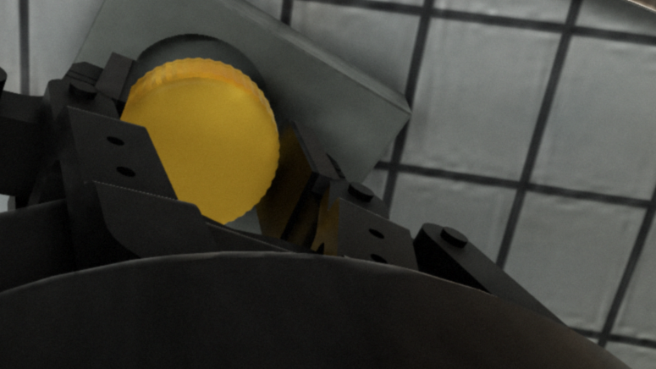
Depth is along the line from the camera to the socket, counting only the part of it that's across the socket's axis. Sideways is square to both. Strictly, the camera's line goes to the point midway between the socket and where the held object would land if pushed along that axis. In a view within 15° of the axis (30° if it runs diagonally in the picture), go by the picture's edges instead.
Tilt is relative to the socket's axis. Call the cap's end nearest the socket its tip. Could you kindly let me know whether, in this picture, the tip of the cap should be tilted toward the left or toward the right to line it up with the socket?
The tip should be tilted toward the right.
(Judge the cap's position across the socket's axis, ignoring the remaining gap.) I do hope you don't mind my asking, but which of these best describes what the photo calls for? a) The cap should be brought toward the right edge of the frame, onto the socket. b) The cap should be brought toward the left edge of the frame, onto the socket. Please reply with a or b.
b
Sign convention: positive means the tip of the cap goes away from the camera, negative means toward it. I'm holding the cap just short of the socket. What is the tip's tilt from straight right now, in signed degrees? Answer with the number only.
5
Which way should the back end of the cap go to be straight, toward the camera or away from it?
Away from the camera, by 5°.
